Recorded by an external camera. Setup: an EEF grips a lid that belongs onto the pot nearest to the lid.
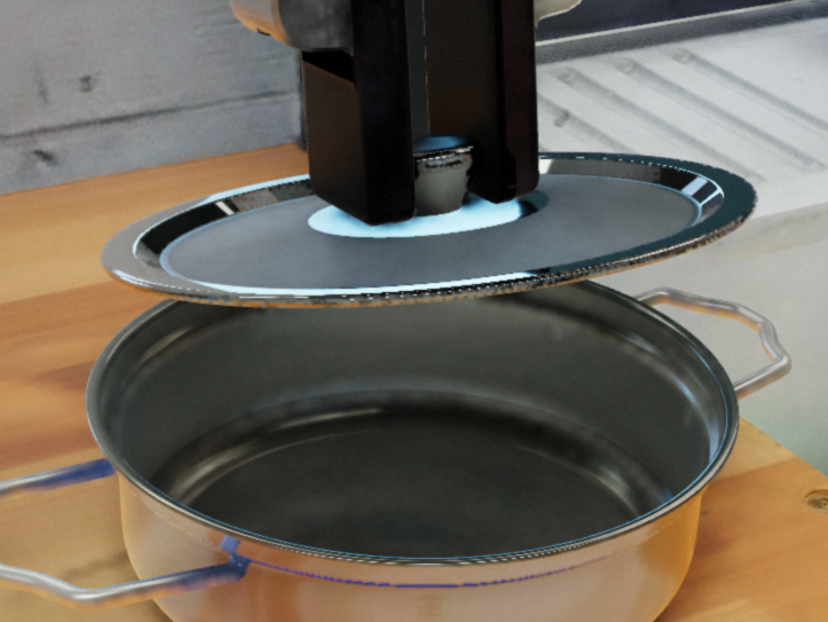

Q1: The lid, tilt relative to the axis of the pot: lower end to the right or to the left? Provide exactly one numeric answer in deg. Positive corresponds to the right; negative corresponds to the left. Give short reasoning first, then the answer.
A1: Lower end at (431,234)
10 mm back along its center line: (424,169)
If it were straight, that would be at (433,172)
The difference has a component of 8.6 px to the left
At about 6.68 px/mm, that's 8.6 / 6.68 = 1.3 mm
Its top leans asin(1.3 / 10) = 7° that way, so its lower end points to the right
Answer: 7
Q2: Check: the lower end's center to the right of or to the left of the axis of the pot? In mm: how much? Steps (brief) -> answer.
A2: Lower end at (431,234), pot at (415,385)
Gap along the axis ≈ 23.2 mm
Pushed straight on, it lands at (426,369)
Its miss has a component of 9.7 px to the right
Scale that way ≈ 6.44 px/mm
Offset = 9.7 / 6.44 = 1.5 mm
Answer: 1.5 mm right
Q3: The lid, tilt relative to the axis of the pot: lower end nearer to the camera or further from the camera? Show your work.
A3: Lower end at (431,234)
10 mm back along its center line: (424,169)
If it were straight, that would be at (433,172)
The difference has a component of 5.4 px further from the camera
At about 2.57 px/mm, that's 5.4 / 2.57 = 2.1 mm
Its top leans asin(2.1 / 10) = 12° that way, so its lower end points nearer to the camera
Answer: Nearer
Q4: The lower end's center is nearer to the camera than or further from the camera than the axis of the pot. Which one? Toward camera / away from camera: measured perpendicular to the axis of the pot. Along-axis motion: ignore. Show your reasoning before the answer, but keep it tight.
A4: Lower end at (431,234), pot at (415,385)
Gap along the axis ≈ 23.2 mm
Pushed straight on, it lands at (426,369)
Its miss has a component of 17.1 px further from the camera
Scale that way ≈ 3.03 px/mm
Offset = 17.1 / 3.03 = 5.6 mm
Answer: Further
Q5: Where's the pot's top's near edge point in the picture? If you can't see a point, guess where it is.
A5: (408,565)
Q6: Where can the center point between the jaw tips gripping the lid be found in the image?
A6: (428,196)
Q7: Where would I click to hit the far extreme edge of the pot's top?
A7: (421,249)
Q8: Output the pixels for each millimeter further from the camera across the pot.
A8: 3.1
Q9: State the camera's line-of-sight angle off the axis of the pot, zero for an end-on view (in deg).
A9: 62
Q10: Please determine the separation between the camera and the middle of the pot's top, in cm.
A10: 32.6 cm
